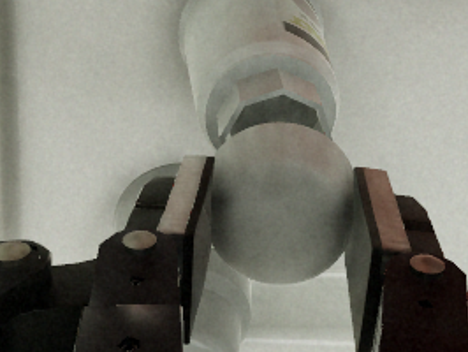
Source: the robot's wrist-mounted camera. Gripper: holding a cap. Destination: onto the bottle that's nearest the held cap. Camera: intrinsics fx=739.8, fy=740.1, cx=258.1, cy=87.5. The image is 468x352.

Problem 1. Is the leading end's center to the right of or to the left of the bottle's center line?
Left
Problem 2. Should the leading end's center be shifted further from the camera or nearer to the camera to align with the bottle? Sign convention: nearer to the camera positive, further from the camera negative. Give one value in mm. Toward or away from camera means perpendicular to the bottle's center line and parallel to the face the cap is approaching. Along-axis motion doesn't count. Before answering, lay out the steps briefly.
Leading end at (280, 189), bottle at (276, 140)
Gap along the axis ≈ 15.1 mm
Pushed straight on, it lands at (272, 153)
Its miss has a component of 11.9 px further from the camera
Scale that way ≈ 3.73 px/mm
Offset = 11.9 / 3.73 = 3.2 mm
=> 3.2
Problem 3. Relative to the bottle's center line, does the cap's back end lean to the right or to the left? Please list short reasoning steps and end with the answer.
Leading end at (280, 189)
10 mm back along its center line: (279, 216)
If it were straight, that would be at (286, 217)
The difference has a component of 6.9 px to the left
At about 4.98 px/mm, that's 6.9 / 4.98 = 1.4 mm
Its back end leans asin(1.4 / 10) = 8° that way, so its leading end points to the right
=> Left
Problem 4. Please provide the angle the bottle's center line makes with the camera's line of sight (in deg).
31 degrees
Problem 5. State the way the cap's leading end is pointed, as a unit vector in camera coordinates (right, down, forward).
[0.05, -0.41, 0.91]
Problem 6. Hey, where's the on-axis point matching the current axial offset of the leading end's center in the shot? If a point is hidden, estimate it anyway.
(285, 175)
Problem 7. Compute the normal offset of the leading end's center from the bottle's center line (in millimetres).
3.6 mm
